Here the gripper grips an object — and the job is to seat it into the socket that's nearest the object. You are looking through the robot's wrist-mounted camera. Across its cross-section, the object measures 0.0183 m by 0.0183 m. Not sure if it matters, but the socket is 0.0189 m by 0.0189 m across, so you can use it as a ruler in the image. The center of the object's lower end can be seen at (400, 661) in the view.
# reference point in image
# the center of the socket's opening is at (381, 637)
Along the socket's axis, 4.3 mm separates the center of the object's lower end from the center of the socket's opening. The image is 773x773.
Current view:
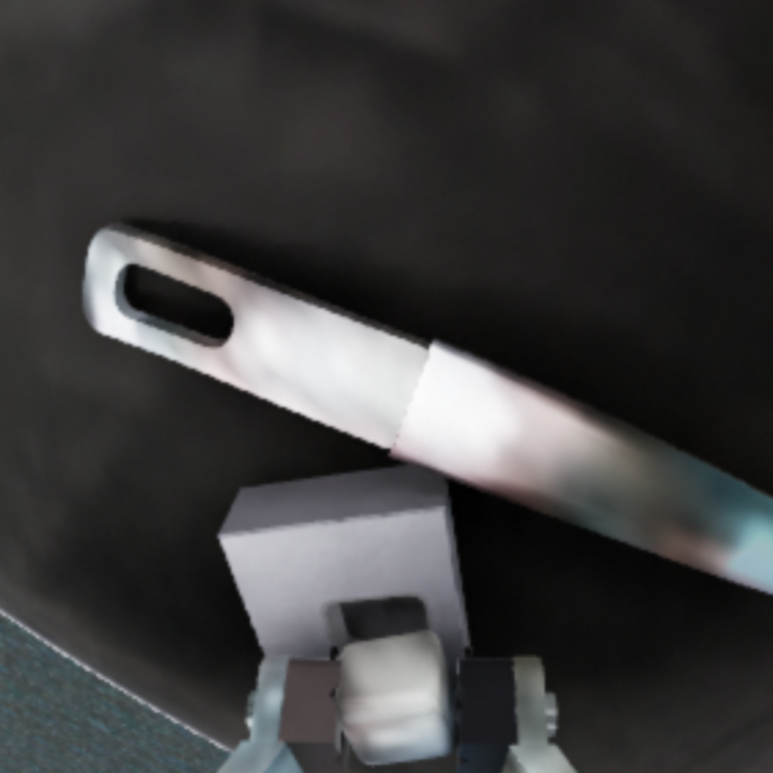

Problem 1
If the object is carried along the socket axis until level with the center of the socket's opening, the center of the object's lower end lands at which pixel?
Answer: (401, 646)
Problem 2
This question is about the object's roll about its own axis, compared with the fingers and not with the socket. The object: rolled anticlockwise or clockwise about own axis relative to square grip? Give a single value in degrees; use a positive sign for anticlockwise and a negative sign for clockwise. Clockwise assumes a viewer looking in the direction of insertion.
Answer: 14
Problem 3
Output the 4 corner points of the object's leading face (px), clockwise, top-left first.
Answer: (341, 639), (435, 623), (455, 681), (369, 695)
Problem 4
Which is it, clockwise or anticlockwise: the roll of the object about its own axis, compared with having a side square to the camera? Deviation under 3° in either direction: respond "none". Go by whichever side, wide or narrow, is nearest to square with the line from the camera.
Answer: anticlockwise
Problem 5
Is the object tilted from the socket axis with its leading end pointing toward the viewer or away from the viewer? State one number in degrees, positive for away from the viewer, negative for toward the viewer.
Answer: -4
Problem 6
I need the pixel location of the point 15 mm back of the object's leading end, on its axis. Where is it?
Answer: (397, 724)
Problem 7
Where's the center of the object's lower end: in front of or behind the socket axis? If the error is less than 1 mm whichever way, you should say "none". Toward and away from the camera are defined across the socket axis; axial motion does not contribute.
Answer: behind
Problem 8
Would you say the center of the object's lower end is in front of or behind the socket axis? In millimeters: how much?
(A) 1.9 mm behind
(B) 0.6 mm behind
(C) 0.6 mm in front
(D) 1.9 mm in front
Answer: A
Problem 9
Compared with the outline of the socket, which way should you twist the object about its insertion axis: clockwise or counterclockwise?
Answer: Twist it clockwise.
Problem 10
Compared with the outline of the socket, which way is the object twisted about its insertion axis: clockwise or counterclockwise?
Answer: It's twisted counterclockwise.
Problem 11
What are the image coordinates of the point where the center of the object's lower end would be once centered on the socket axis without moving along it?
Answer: (379, 652)
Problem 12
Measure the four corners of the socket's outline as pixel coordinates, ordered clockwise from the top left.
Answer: (322, 604), (422, 594), (436, 667), (344, 675)
